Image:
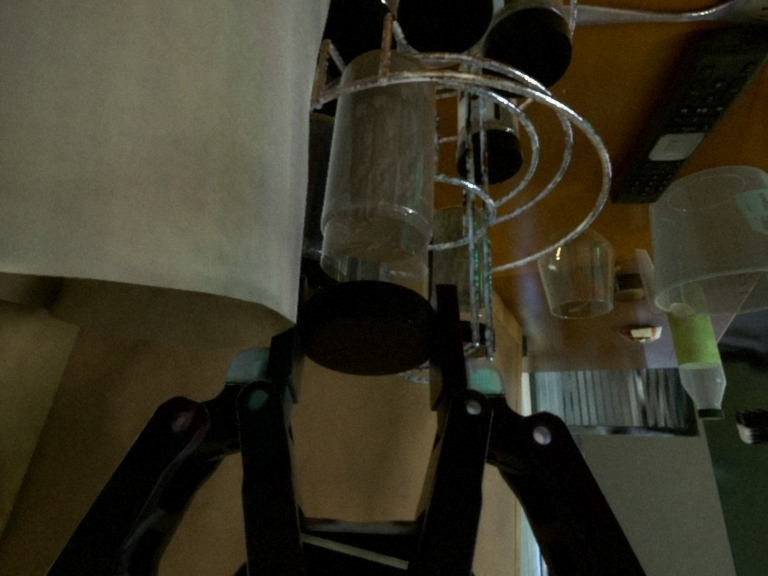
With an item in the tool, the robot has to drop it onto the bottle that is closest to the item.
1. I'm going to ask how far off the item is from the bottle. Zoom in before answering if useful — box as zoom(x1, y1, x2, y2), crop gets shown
zoom(250, 160, 460, 370)
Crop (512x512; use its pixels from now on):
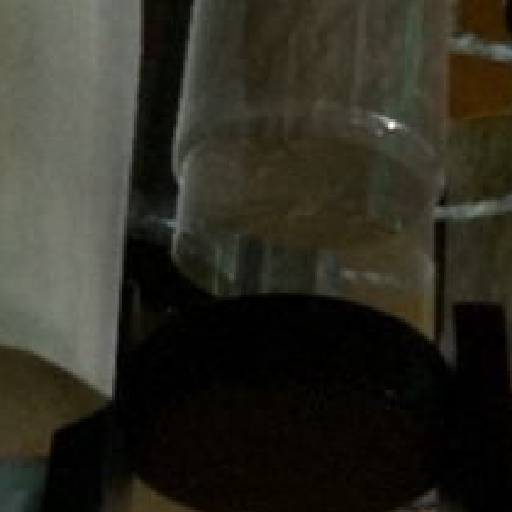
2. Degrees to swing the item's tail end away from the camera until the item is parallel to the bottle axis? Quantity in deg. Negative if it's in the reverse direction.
+12.9
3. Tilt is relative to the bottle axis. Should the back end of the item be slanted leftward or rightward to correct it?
It should be slanted leftward.
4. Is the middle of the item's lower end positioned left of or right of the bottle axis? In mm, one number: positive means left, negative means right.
0
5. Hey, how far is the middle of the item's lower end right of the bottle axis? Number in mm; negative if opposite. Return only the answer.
0
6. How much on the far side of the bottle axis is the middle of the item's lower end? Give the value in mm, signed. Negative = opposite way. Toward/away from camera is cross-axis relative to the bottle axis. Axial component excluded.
-3
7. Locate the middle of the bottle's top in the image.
(307, 198)
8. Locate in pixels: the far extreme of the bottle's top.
(303, 249)
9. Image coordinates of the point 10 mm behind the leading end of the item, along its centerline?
(288, 447)
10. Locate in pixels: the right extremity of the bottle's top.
(425, 207)
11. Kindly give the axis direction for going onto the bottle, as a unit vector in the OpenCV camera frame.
[0.06, -0.92, 0.38]
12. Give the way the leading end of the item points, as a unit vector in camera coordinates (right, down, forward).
[0.02, -0.82, 0.57]
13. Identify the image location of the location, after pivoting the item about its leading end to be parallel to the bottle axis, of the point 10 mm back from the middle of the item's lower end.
(285, 453)
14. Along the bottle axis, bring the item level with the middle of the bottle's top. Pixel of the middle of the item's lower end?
(305, 188)
